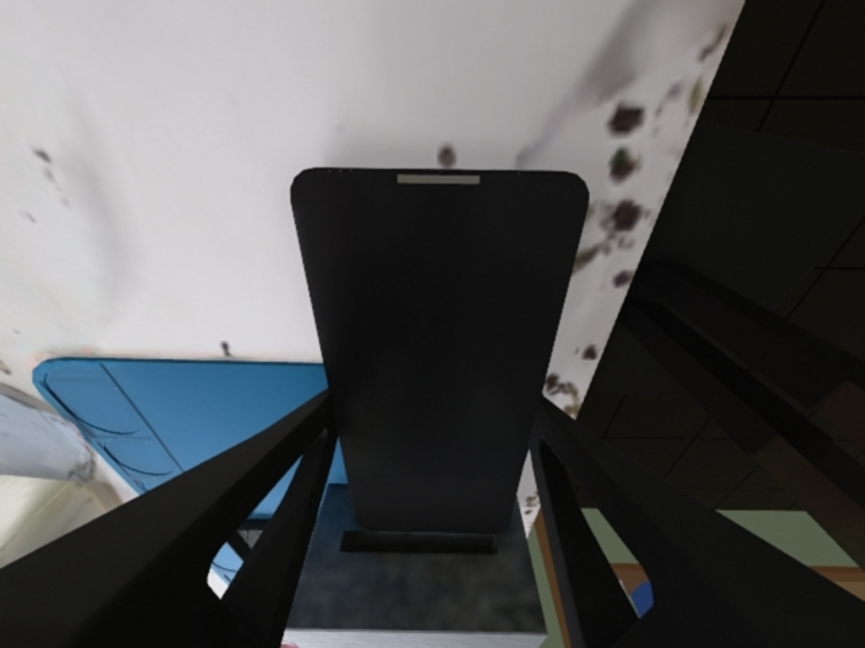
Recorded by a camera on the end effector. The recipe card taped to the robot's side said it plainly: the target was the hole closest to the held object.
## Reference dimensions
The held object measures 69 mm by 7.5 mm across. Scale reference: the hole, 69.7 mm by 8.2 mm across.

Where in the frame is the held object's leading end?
(431, 524)
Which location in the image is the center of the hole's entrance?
(419, 542)
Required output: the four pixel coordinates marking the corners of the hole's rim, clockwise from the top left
(343, 530), (495, 533), (498, 554), (339, 551)
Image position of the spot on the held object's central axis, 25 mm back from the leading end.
(432, 492)
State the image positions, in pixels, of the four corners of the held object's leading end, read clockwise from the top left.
(366, 513), (498, 518), (500, 535), (362, 529)
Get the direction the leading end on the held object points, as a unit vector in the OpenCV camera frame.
[-0.01, 0.87, 0.49]
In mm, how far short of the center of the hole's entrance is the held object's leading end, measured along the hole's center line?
0.3 mm
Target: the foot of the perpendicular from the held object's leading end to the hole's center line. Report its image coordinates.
(419, 541)
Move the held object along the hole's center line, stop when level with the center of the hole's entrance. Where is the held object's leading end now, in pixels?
(431, 524)
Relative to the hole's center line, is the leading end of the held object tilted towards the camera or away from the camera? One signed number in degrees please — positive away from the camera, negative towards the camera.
-4
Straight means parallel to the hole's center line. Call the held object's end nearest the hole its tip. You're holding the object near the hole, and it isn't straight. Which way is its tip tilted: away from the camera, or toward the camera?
toward
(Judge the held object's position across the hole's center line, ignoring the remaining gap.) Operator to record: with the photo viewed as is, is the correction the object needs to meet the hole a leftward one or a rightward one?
Leftward
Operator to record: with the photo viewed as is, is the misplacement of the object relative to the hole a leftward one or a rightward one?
Rightward
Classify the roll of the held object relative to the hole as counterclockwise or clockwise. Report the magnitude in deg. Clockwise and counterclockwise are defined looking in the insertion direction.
1 degree clockwise
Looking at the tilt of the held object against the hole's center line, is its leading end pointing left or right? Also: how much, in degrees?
0 degrees
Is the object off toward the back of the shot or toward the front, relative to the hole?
Toward the back
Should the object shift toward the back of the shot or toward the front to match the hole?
Toward the front
